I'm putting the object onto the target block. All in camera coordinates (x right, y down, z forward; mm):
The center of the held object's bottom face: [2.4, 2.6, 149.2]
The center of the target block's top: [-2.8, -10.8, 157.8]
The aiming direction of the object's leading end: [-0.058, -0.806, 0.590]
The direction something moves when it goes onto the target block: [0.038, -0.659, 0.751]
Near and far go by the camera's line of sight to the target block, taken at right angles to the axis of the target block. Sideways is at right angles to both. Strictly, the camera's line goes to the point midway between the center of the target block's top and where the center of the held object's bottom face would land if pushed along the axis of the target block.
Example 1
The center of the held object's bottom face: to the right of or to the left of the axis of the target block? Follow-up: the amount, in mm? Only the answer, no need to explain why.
6.0 mm right
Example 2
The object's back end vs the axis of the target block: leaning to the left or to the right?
right
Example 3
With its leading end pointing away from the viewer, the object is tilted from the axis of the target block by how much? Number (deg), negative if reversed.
-12
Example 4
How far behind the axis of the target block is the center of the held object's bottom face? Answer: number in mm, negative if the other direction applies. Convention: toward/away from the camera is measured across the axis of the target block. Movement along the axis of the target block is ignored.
4.2
